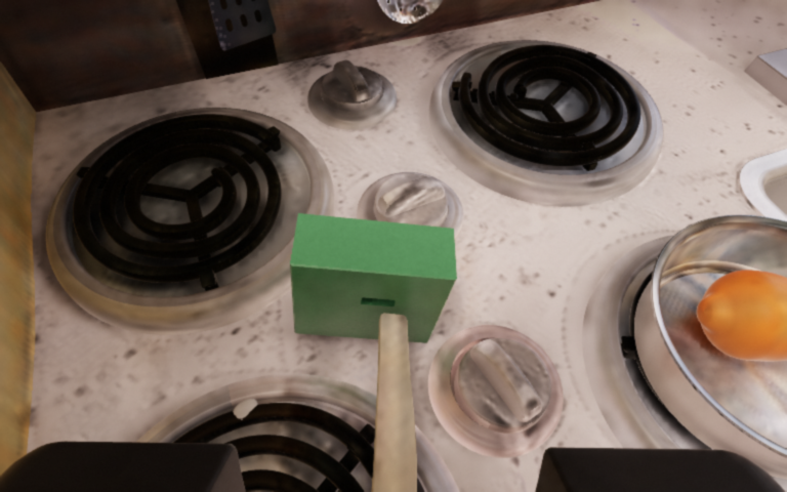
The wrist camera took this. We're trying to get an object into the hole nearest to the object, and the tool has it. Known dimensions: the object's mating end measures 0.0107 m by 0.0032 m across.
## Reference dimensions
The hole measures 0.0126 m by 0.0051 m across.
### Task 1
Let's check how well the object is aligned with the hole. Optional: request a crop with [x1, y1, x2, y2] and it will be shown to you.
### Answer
[300, 280, 470, 450]
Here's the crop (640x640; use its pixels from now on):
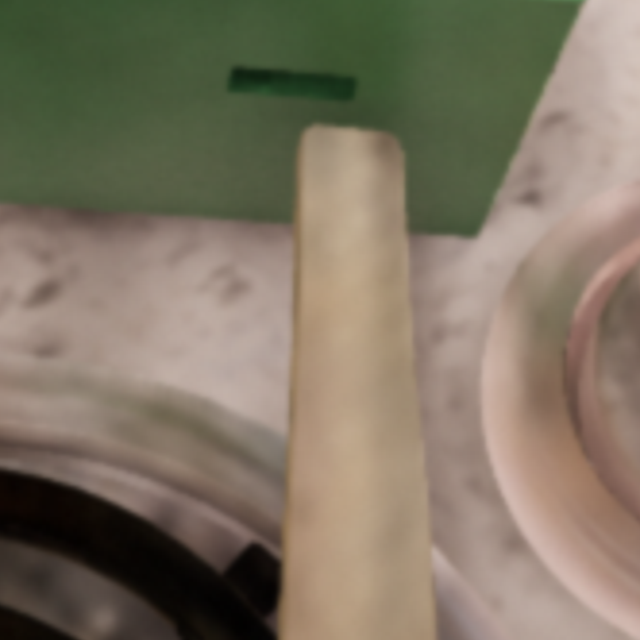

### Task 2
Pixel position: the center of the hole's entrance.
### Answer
(292, 84)

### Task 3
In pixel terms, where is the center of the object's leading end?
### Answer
(349, 137)

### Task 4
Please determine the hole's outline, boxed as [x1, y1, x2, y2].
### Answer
[226, 66, 359, 101]

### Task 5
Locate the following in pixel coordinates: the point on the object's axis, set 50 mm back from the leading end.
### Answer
(342, 633)

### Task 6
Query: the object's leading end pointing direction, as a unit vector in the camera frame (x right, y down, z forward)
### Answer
[0.01, -0.73, 0.68]

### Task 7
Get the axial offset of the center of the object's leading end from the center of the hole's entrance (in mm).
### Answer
2 mm

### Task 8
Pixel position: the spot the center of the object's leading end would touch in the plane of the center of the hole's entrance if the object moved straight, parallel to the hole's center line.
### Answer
(350, 118)

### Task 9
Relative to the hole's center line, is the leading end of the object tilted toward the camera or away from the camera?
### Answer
away

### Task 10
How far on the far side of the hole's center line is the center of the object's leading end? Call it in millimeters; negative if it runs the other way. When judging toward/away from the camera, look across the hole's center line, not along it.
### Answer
7

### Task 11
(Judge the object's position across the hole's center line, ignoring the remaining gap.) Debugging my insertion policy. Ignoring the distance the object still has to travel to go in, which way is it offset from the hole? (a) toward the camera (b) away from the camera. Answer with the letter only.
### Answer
b

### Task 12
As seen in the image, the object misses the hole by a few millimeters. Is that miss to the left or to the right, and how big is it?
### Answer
To the right, 6 mm

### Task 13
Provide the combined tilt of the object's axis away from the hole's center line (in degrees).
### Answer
8 deg
